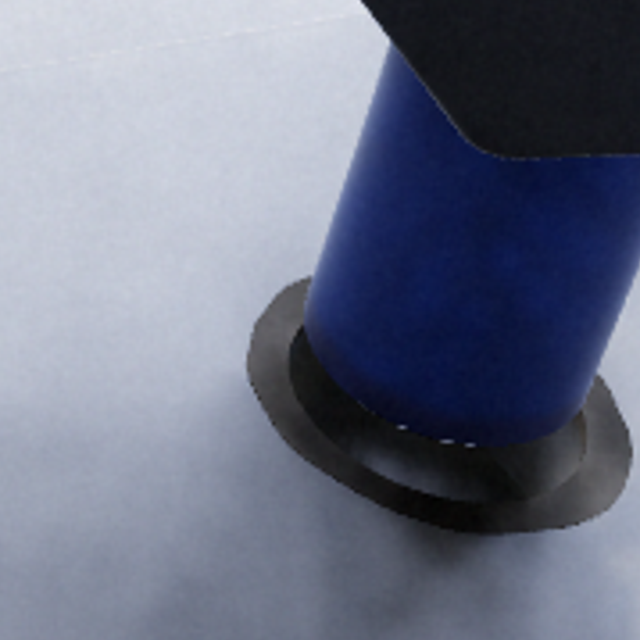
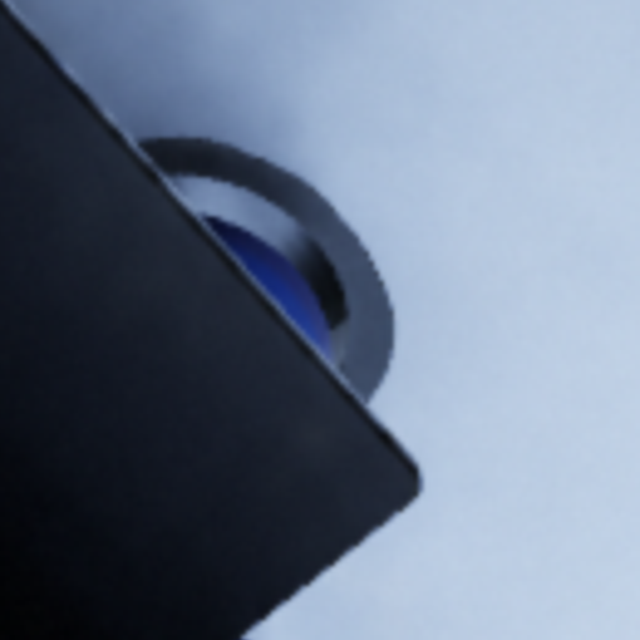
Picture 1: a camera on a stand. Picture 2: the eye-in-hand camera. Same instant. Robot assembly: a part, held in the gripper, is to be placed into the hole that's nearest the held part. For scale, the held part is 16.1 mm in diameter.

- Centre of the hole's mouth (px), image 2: (196, 306)
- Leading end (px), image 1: (446, 349)
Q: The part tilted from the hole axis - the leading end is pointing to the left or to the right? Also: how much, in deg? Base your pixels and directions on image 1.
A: Right, 1 degree
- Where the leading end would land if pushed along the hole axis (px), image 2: (204, 301)
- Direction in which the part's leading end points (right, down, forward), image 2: [0.25, -0.53, 0.81]
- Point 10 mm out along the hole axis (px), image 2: (150, 413)
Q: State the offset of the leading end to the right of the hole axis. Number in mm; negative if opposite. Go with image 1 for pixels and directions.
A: -1
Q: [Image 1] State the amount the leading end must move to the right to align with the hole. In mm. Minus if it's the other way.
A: 1
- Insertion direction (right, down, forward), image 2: [0.24, -0.59, 0.77]
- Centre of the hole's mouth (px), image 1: (438, 397)
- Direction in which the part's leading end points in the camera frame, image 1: [-0.28, 0.71, 0.64]
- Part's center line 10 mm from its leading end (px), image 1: (497, 208)
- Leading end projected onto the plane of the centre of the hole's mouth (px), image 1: (428, 394)
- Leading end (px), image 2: (189, 335)
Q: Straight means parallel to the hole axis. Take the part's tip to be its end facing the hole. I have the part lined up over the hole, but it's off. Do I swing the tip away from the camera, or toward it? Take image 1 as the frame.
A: Toward the camera.
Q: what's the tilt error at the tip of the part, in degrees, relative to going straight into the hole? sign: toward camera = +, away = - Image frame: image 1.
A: -4°
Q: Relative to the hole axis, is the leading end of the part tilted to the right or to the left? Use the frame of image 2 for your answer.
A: Right
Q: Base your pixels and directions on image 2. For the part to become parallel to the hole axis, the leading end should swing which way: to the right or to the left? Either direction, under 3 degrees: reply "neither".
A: neither
